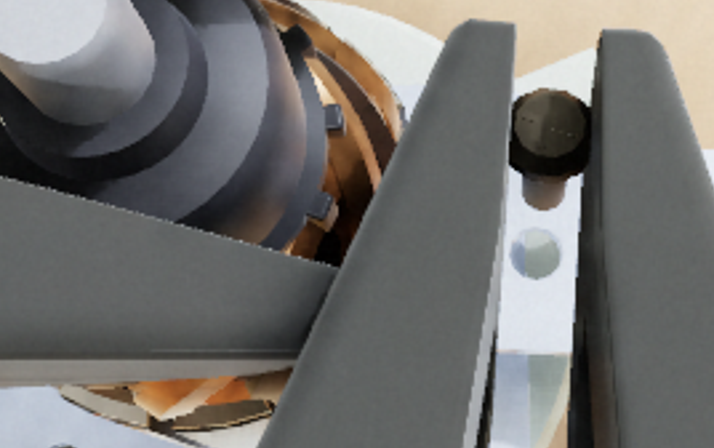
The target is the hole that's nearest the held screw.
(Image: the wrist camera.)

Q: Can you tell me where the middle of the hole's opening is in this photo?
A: (535, 253)

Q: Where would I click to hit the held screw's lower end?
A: (543, 193)

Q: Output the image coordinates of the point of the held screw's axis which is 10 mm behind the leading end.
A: (550, 123)

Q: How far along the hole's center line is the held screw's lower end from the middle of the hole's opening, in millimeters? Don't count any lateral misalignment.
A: Hard to tell from nearly end-on: roughly 22 to 35 mm. A look from the side would help.

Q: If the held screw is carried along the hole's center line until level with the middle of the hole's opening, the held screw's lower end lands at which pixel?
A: (528, 273)

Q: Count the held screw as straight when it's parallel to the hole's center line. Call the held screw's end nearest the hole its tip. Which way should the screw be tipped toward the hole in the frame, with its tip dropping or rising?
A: rising

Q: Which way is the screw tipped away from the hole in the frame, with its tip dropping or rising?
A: dropping

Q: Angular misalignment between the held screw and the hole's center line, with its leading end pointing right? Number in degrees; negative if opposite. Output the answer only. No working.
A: 0

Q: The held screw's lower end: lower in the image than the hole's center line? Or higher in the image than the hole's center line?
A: Lower

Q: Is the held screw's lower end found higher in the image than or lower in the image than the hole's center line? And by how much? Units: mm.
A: Lower, 1.6 mm

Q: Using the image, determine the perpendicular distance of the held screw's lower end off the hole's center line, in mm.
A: 1.7 mm
